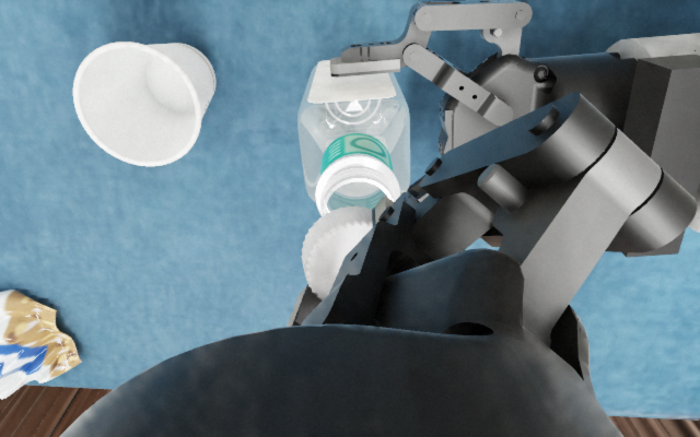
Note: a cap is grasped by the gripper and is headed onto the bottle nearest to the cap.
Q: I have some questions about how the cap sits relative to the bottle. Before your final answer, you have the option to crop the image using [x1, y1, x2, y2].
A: [260, 180, 420, 340]
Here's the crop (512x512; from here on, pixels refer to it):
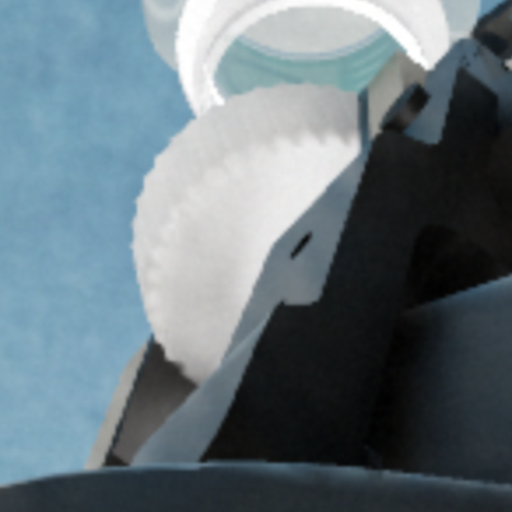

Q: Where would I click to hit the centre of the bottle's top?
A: x=315, y=100

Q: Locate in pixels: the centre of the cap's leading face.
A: x=287, y=223

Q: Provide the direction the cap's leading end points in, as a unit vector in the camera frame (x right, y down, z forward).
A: [-0.19, -0.41, 0.89]

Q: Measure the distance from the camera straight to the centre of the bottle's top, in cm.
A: 19.6 cm

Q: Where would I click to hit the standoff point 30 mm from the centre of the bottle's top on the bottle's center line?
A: x=320, y=223

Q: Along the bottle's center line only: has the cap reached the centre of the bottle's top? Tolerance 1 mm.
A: no

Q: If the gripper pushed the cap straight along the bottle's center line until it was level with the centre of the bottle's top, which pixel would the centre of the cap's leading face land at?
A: x=286, y=134

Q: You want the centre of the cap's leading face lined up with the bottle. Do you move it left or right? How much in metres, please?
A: right, 0.0038 m

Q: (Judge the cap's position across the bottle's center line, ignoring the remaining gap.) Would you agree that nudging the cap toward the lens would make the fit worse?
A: No
